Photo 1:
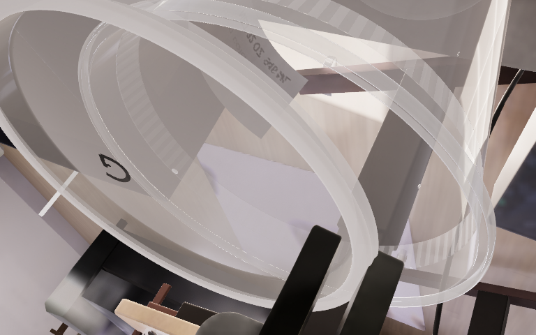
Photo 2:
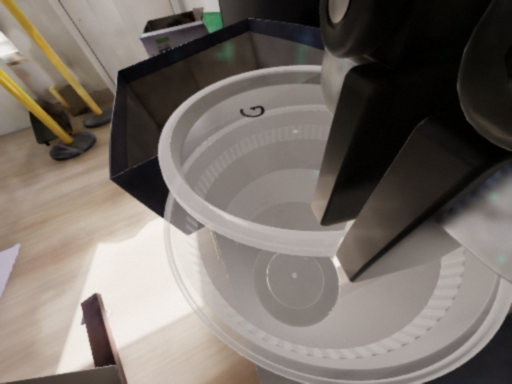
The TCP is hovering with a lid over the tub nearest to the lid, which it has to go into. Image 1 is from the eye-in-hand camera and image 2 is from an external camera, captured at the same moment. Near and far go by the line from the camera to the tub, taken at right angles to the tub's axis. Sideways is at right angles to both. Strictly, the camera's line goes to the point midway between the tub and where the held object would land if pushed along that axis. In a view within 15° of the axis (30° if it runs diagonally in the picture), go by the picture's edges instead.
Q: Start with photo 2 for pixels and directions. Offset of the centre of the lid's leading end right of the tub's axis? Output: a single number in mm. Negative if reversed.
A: -6.5
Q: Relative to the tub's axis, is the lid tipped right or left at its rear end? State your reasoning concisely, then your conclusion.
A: Leading end at [295, 132]
10 mm back along its center line: [297, 111]
If it were straight, that would be at [296, 111]
The difference has a component of 1.4 px right
At about 2.47 px/mm, that's 1.4 / 2.47 = 0.6 mm
Its rear end leans asin(0.6 / 10) = 3° that way, so its leading end points left
Answer: right
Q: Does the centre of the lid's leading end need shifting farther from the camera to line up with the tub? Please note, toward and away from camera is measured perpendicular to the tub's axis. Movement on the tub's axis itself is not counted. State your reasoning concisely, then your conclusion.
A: Photo 2: leading end at [295, 132], tub at [307, 179]
Photo 1: leading end at [175, 169], tub at [262, 192]
Let g be the gap along the axis, d the offset away from photo 2's camera, and s the offset to the right in photo 2
s ≈ -6.5 mm
In photo 2 it looks 20.8 mm out along the axis: 0.68 g + 0.73 d + 0.05 s = 20.8
In photo 1 it looks 6.8 mm out along the axis: 0.9 g - 0.07 d - 0.44 s = 6.8
Solving: g = 6.2 mm, d = 23.2 mm
Answer: no
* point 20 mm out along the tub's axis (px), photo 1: [226, 253]
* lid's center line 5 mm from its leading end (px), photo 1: [165, 183]
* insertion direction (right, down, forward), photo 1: [0.45, -0.74, 0.49]
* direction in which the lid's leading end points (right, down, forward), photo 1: [0.44, -0.72, 0.54]
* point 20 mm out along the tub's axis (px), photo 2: [313, 137]
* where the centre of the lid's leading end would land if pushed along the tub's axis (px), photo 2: [295, 143]
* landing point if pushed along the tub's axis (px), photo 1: [188, 153]
